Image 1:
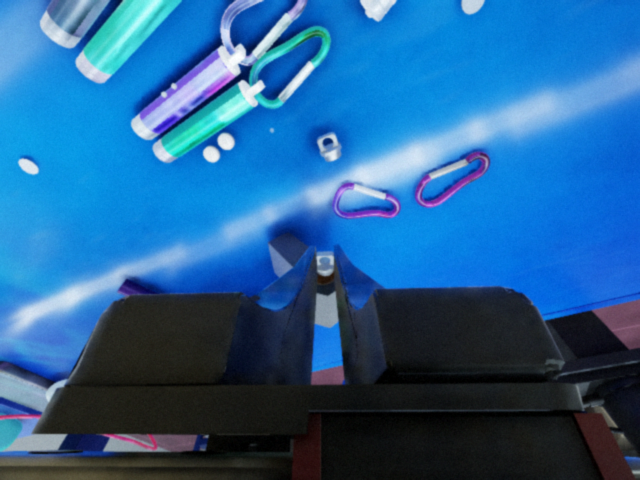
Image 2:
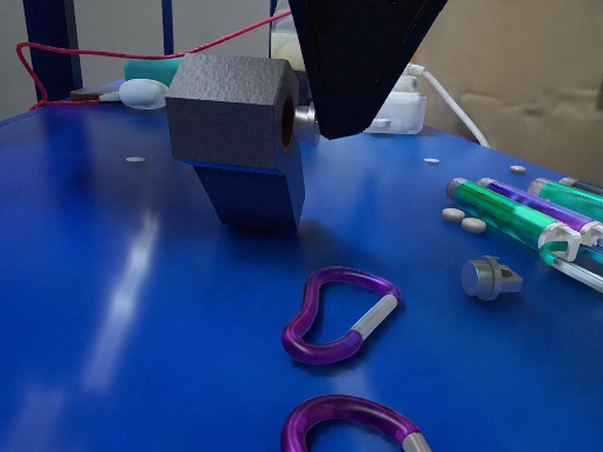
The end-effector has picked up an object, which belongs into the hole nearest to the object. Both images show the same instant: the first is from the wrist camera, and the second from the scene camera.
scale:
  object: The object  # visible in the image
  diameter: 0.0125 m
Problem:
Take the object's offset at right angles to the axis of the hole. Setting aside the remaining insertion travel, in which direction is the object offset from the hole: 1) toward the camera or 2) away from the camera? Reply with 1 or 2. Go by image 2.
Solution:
1
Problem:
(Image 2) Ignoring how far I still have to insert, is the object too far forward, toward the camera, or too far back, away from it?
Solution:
It's too far forward.
